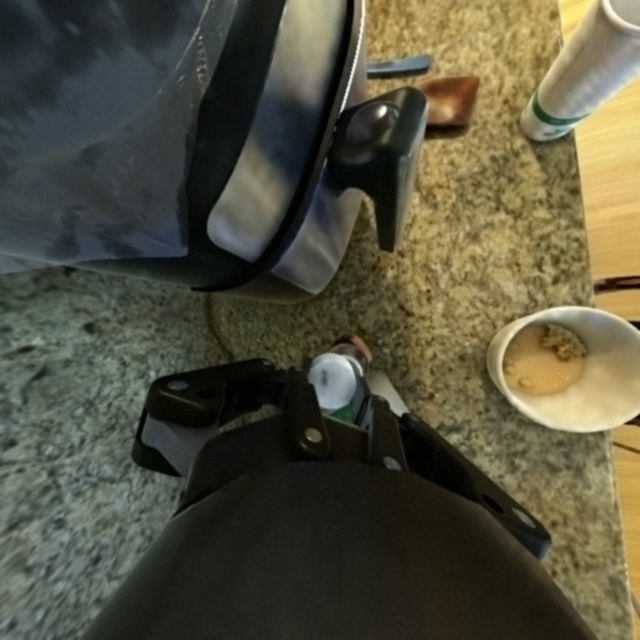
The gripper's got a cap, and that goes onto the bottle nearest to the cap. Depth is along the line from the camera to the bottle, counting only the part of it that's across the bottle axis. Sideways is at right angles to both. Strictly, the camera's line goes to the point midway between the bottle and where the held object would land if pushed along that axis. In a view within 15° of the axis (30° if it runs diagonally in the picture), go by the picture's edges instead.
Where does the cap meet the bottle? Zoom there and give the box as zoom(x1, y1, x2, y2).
zoom(290, 330, 390, 430)
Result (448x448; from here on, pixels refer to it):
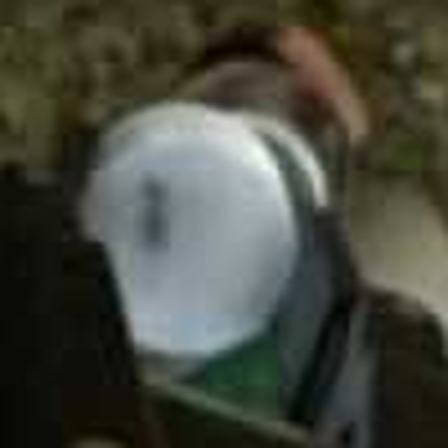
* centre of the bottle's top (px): (232, 214)
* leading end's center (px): (178, 207)
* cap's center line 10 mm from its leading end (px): (180, 227)
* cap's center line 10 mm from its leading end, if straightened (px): (168, 223)
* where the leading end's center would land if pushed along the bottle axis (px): (187, 193)
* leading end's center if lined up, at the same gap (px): (226, 229)
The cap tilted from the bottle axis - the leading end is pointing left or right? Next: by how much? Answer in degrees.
left, 13 degrees
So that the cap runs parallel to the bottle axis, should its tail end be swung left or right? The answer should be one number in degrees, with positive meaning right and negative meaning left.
-13
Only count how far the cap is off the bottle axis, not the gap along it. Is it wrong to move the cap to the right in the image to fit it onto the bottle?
No
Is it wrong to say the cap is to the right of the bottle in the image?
Yes
